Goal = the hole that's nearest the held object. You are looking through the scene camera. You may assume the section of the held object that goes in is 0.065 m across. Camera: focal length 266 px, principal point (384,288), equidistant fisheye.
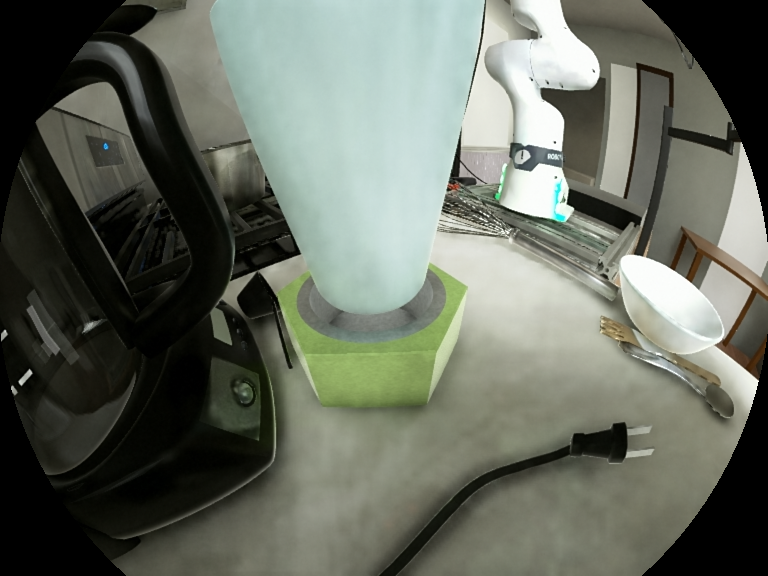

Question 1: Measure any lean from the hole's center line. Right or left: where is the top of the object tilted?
left
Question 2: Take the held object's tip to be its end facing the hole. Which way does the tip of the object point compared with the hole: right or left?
Right
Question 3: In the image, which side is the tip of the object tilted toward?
Right
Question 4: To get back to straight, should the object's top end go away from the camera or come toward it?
Away
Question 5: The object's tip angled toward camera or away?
away
